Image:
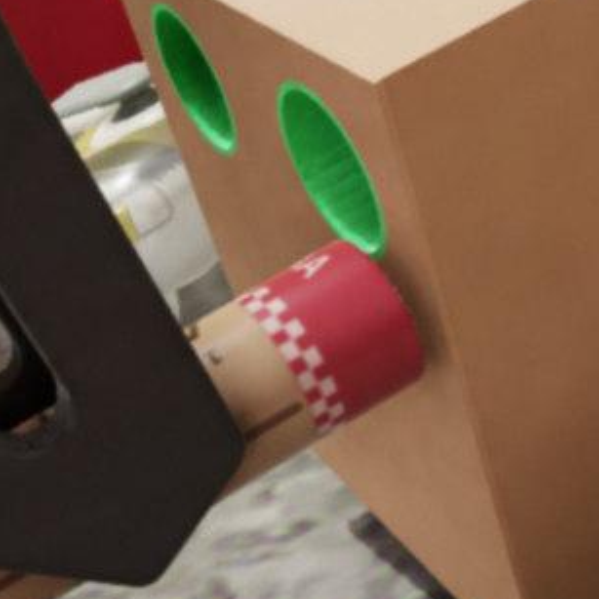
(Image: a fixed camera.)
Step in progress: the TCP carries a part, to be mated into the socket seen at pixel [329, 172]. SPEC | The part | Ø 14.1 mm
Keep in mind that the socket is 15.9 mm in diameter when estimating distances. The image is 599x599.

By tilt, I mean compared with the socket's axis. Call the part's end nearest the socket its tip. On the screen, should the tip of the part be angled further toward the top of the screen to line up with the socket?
No
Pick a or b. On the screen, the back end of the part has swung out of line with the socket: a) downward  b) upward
a
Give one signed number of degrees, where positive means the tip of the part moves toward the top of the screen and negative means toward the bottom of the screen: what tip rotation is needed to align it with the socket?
-2
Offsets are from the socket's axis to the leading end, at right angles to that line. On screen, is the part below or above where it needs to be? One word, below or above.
below
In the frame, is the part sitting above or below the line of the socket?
Below
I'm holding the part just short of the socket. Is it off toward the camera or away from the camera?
It's off toward the camera.
